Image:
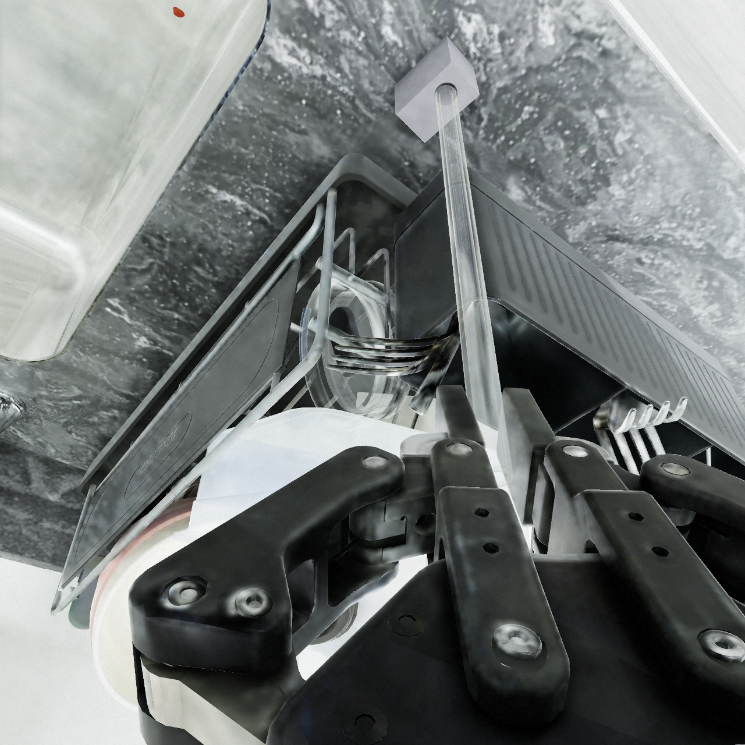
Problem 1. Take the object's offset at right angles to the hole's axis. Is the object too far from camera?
No
